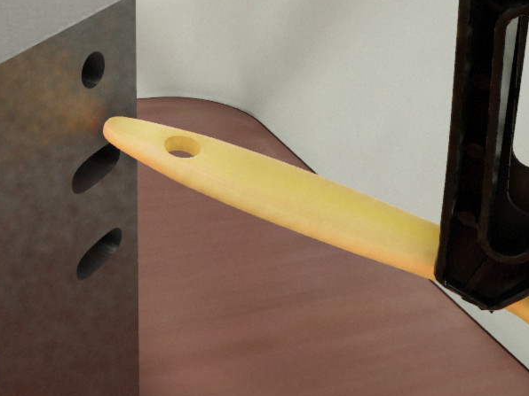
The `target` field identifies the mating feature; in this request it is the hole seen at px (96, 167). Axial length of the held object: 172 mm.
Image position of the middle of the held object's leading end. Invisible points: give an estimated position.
(105, 125)

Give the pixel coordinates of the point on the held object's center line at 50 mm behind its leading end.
(330, 211)

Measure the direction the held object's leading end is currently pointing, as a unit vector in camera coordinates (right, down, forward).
[-0.93, -0.35, 0.13]

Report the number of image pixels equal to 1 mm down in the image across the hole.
4.7

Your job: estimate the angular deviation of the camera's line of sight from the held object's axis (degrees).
71°

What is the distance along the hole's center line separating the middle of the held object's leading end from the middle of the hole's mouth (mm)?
1.8 mm

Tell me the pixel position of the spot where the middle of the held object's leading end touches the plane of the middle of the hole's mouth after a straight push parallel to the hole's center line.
(97, 122)

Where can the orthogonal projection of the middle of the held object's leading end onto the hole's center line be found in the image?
(103, 169)

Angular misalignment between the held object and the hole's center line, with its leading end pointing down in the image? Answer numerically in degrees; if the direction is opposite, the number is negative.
-2

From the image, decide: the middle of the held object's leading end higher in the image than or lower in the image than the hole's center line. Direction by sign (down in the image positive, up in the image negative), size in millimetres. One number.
-8.9

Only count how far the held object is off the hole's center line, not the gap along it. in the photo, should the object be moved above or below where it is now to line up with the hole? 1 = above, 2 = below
2

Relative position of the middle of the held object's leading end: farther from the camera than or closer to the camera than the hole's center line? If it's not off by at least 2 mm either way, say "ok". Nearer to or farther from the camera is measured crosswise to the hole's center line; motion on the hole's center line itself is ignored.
Closer

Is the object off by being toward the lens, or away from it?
Toward the lens, 5.6 mm.

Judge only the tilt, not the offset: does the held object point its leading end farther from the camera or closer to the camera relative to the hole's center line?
Closer
